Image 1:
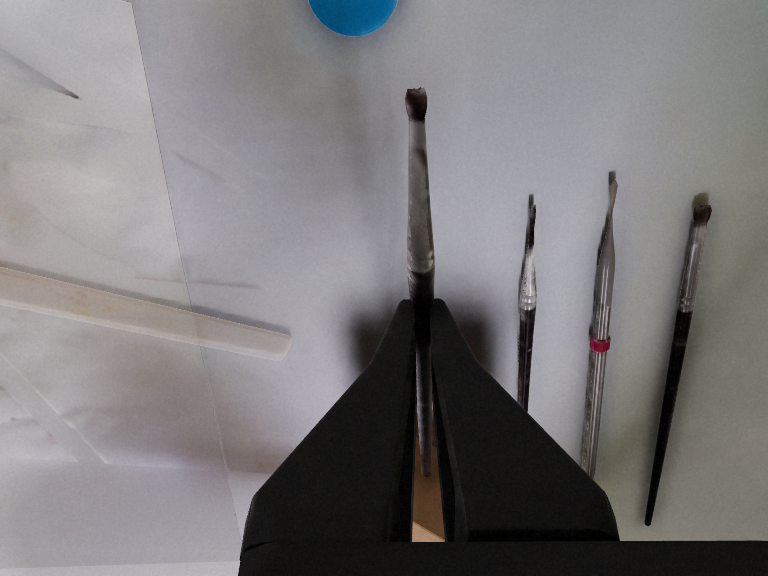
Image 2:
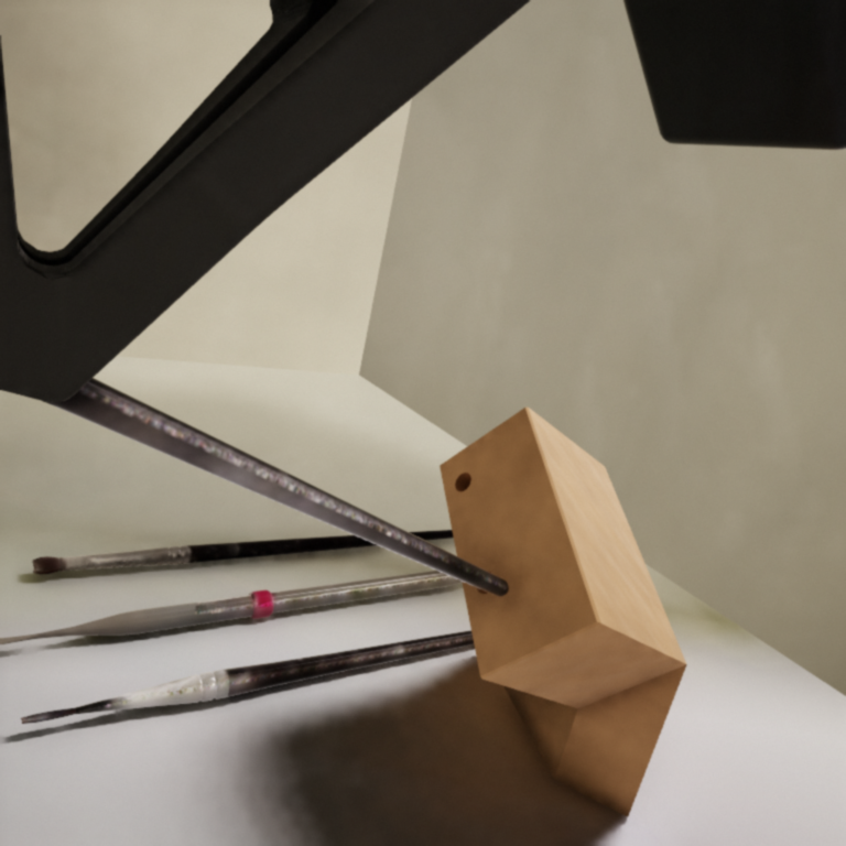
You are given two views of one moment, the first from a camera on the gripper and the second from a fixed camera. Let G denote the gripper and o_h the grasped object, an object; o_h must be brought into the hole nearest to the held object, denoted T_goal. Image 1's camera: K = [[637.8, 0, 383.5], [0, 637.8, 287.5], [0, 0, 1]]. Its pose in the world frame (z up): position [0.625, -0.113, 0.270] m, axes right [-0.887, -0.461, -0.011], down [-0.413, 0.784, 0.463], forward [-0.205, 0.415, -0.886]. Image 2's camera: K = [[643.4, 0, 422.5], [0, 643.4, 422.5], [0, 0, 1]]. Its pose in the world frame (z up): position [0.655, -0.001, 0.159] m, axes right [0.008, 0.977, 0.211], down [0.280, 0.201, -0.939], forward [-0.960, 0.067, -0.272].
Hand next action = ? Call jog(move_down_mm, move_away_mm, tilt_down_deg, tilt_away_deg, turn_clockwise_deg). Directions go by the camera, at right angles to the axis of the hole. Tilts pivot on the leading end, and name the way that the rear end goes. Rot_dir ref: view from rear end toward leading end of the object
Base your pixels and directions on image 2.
jog(0.3, 6.8, 0, 1, 0)
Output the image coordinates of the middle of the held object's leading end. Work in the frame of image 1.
(426, 473)
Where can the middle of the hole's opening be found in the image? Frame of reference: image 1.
(443, 469)
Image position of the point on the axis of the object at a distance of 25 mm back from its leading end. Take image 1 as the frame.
(425, 446)
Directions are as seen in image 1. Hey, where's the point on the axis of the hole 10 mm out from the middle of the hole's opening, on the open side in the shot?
(444, 458)
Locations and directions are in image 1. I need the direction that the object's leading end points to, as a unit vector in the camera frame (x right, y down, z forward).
[0.06, 0.60, 0.80]
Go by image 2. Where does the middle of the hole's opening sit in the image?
(485, 582)
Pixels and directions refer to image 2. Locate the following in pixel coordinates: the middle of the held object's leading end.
(504, 589)
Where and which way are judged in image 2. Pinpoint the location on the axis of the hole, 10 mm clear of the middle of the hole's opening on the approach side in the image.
(456, 569)
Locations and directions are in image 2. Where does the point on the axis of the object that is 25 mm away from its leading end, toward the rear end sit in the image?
(427, 554)
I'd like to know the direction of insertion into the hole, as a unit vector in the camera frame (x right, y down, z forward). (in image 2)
[0.67, 0.43, 0.60]
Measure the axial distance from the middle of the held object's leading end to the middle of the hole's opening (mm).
1
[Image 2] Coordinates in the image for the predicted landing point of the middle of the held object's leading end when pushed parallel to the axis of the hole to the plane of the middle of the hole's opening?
(507, 591)
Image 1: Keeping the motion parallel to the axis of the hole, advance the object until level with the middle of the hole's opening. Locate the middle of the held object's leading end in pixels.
(426, 474)
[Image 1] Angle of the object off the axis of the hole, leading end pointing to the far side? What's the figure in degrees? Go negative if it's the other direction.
0
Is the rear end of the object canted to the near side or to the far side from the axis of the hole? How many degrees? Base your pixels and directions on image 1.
0°
